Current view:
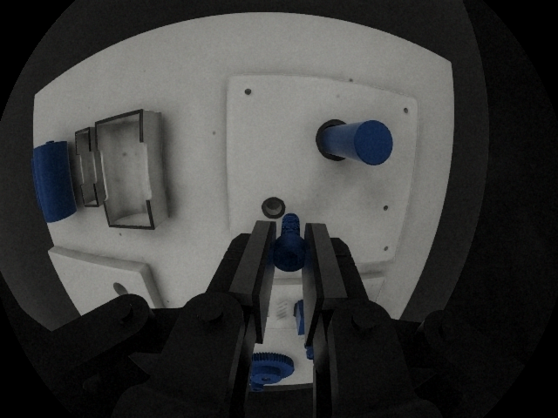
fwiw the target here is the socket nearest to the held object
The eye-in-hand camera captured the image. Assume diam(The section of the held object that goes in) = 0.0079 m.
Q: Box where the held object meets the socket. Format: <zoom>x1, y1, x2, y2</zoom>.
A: <zoom>250, 200, 350, 300</zoom>
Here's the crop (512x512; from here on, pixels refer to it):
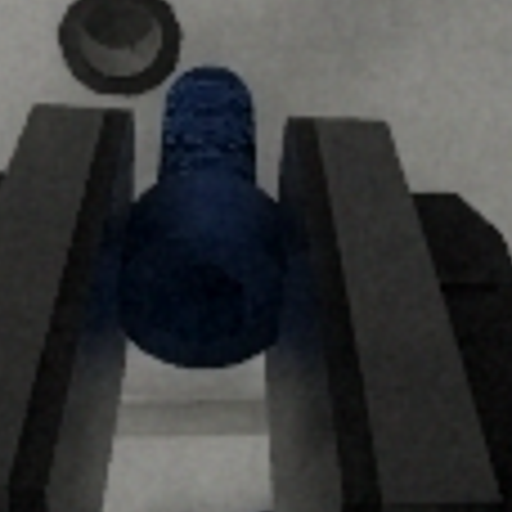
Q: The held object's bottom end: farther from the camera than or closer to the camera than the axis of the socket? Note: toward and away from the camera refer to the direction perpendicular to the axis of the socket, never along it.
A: farther
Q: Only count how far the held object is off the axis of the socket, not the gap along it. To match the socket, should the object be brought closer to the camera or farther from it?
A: Closer
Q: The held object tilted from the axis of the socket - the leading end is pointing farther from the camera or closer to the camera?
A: closer
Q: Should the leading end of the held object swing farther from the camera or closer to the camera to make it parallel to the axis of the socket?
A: farther
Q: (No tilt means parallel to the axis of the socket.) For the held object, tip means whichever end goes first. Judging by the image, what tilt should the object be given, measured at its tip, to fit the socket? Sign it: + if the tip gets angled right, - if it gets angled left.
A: -7°
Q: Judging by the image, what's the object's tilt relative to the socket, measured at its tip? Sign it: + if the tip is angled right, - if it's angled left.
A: 7°
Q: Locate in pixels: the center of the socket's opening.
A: (120, 40)
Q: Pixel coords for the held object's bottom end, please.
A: (209, 104)
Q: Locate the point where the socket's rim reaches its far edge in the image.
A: (127, 79)
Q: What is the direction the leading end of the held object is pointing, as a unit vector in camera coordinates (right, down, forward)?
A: [0.07, -0.44, 0.90]
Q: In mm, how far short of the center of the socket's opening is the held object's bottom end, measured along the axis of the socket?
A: 16.9 mm
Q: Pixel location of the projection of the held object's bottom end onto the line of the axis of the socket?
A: (124, 103)
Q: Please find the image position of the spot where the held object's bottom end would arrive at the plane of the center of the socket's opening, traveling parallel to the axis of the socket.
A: (193, 42)
